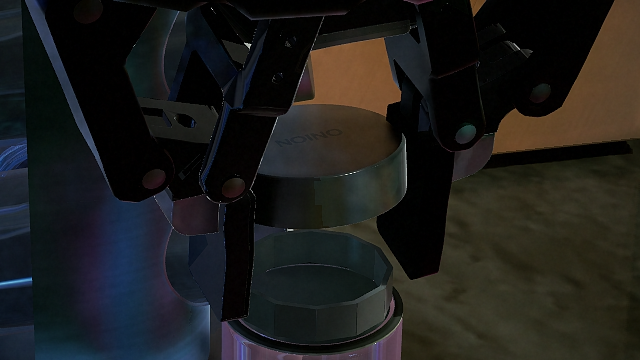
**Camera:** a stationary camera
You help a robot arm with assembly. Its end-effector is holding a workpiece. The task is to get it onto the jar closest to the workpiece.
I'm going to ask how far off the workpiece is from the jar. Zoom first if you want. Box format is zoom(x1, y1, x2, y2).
zoom(160, 50, 470, 360)
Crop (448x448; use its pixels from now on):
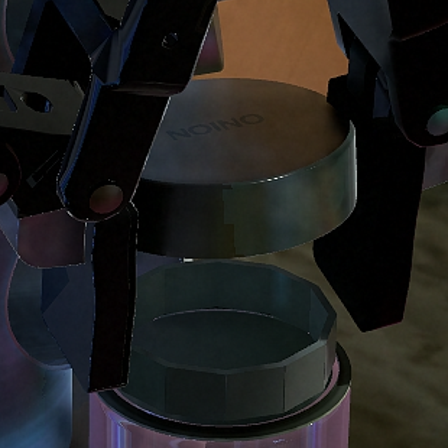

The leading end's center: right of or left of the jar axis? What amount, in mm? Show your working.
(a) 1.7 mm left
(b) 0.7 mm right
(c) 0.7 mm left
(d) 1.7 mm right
Leading end at (220, 201), jar at (221, 314)
Gap along the axis ≈ 23.1 mm
Pushed straight on, it lands at (217, 327)
Its miss has a component of 4.1 px left
Scale that way ≈ 6.16 px/mm
Offset = 4.1 / 6.16 = 0.7 mm
Answer: c

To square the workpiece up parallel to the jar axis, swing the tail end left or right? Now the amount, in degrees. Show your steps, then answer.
Leading end at (220, 201)
10 mm back along its center line: (217, 144)
If it were straight, that would be at (221, 145)
The difference has a component of 4.0 px left
At about 6.35 px/mm, that's 4.0 / 6.35 = 0.6 mm
Its tail end leans asin(0.6 / 10) = 3° that way, so its leading end points right
Answer: Right, 3°

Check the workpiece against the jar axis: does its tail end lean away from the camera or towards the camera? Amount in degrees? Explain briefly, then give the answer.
Leading end at (220, 201)
10 mm back along its center line: (217, 144)
If it were straight, that would be at (221, 145)
The difference has a component of 2.1 px away from the camera
At about 2.94 px/mm, that's 2.1 / 2.94 = 0.7 mm
Its tail end leans asin(0.7 / 10) = 4° that way, so its leading end points towards the camera
Answer: Away, 4°

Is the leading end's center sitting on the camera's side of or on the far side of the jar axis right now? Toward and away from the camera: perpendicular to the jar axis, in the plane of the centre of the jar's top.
Camera's side

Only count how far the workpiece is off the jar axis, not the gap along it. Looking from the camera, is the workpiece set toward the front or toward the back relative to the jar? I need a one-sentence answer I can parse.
It is set toward the front.

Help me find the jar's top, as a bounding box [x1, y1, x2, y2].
[107, 258, 334, 373]

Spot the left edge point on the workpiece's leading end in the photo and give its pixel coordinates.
(83, 206)

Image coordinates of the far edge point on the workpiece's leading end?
(222, 147)

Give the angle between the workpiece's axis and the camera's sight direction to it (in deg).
66°

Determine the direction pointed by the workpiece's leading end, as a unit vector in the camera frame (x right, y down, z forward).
[0.04, 0.91, 0.41]
